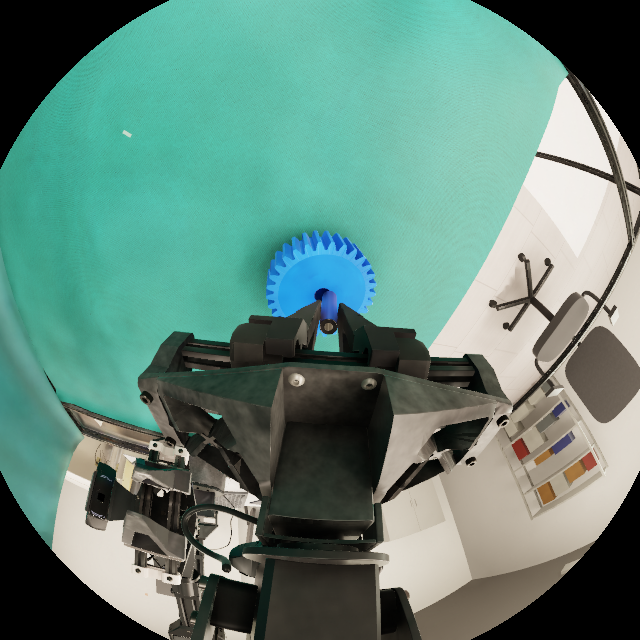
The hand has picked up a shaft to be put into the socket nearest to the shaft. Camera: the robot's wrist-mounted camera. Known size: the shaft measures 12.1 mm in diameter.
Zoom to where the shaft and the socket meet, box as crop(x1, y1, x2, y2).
crop(280, 260, 380, 360)
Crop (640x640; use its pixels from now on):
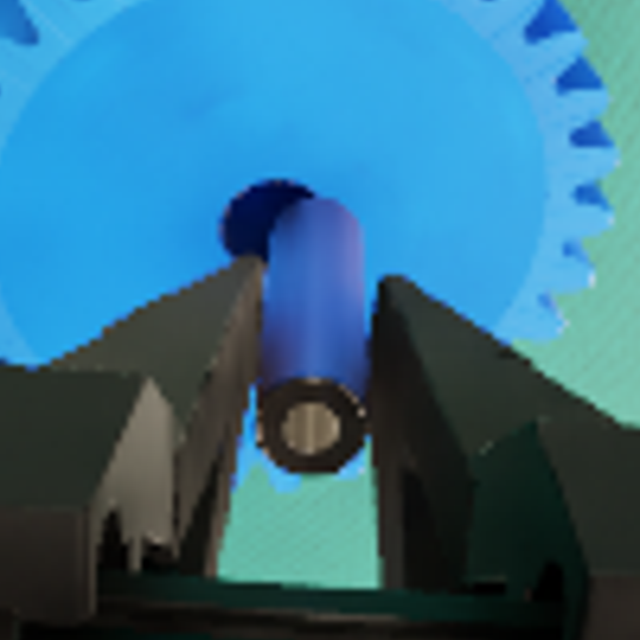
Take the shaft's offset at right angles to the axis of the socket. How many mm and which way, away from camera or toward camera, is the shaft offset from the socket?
1.6 mm away from the camera.
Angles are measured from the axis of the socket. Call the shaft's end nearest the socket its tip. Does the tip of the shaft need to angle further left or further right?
Further left
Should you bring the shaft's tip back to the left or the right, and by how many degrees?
The left, 7.1°
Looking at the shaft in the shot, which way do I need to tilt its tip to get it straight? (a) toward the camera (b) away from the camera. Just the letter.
a
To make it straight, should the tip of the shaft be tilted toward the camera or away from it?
The tip should be tilted 13.6° toward the camera.
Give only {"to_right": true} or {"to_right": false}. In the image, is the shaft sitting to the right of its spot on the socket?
{"to_right": true}
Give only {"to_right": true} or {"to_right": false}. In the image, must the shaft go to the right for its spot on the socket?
{"to_right": false}
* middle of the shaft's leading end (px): (316, 238)
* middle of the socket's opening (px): (273, 227)
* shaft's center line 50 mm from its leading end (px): (311, 413)
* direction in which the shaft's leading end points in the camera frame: [0.05, -0.45, 0.89]
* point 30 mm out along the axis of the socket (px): (309, 360)
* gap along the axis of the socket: 3.0 mm
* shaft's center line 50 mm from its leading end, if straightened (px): (392, 486)
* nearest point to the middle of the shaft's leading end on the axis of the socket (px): (276, 239)
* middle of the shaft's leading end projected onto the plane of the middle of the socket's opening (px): (313, 226)
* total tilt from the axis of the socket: 15.3°
